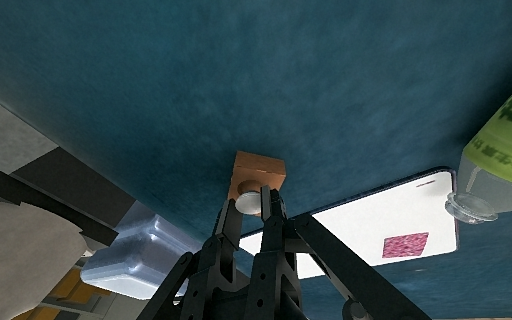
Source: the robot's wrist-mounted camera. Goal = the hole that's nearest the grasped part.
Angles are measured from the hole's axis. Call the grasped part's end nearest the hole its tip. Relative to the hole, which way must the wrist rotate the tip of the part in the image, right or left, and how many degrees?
Right, 7 degrees
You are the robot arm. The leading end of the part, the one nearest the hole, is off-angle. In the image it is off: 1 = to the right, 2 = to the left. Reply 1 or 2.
2
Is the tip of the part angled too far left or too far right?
Too far left
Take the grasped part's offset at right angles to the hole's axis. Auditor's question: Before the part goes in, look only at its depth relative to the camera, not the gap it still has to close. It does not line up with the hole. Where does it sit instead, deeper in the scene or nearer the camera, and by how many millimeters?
Nearer the camera, 8.2 mm
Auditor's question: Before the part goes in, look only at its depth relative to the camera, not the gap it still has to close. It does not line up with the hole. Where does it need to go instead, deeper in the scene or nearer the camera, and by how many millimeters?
Deeper in the scene, 8.2 mm
